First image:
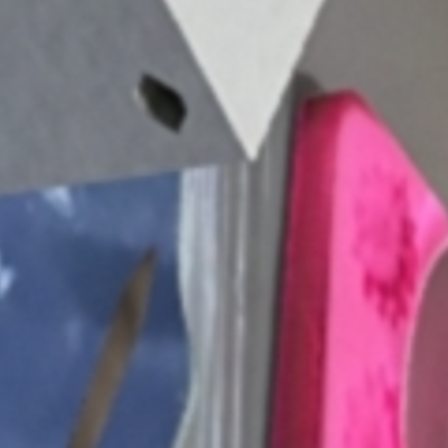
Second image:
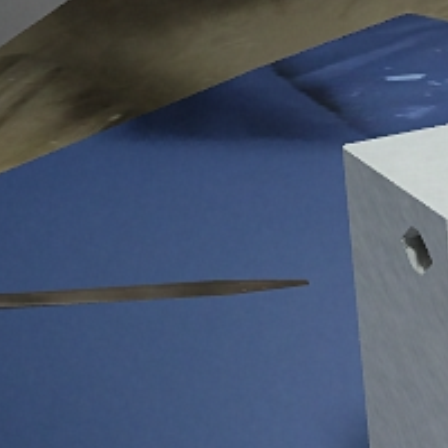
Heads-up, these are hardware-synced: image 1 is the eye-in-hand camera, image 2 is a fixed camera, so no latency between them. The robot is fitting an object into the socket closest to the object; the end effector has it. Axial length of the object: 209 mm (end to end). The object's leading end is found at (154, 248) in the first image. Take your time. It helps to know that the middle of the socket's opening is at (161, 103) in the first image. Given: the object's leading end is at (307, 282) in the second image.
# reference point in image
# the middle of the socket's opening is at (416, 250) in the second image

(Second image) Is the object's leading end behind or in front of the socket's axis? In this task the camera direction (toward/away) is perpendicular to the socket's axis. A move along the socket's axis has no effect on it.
In front
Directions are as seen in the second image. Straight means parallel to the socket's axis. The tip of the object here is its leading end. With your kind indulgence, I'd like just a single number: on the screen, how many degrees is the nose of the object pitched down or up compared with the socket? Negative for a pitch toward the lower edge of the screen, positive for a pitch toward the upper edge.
-9°
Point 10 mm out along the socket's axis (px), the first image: (132, 161)
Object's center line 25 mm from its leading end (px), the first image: (97, 405)
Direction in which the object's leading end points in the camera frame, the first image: [0.27, -0.60, 0.76]
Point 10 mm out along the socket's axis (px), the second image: (341, 267)
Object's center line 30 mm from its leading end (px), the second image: (49, 298)
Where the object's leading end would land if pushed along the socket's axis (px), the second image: (439, 253)
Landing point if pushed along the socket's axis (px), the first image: (201, 147)
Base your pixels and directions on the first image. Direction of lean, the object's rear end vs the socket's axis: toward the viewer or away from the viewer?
Toward
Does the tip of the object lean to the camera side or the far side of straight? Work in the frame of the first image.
It leans to the far side, by 8°.
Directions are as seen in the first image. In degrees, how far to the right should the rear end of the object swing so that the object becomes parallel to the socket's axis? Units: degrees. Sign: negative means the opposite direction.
-3
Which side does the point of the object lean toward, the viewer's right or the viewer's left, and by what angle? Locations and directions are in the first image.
The viewer's left, 3°
